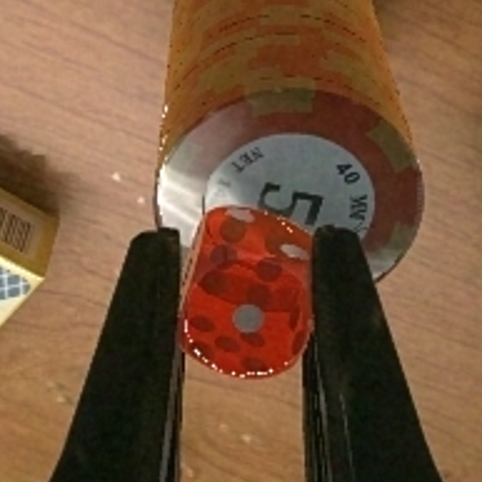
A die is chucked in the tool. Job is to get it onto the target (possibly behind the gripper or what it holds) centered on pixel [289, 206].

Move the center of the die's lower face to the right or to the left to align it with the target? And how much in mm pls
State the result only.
6.5 mm right

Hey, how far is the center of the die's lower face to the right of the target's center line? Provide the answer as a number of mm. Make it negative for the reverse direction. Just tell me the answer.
-6.5

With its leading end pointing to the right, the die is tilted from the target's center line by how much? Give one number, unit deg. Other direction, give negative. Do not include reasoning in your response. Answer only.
-1

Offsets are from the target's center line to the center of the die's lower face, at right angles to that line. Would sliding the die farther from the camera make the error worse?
No

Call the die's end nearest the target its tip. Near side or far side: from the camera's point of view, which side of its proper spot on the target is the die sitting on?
Near side

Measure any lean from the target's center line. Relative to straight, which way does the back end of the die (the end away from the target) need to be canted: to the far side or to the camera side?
Far side

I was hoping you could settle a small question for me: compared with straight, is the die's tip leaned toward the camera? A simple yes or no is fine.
No
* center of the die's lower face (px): (246, 263)
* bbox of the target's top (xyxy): [153, 88, 424, 312]
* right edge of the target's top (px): (425, 199)
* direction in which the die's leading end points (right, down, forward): [-0.05, -0.18, 0.98]
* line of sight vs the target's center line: 36 degrees
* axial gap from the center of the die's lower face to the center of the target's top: 13.9 mm
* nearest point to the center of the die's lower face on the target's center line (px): (294, 268)
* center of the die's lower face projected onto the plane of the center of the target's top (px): (244, 202)
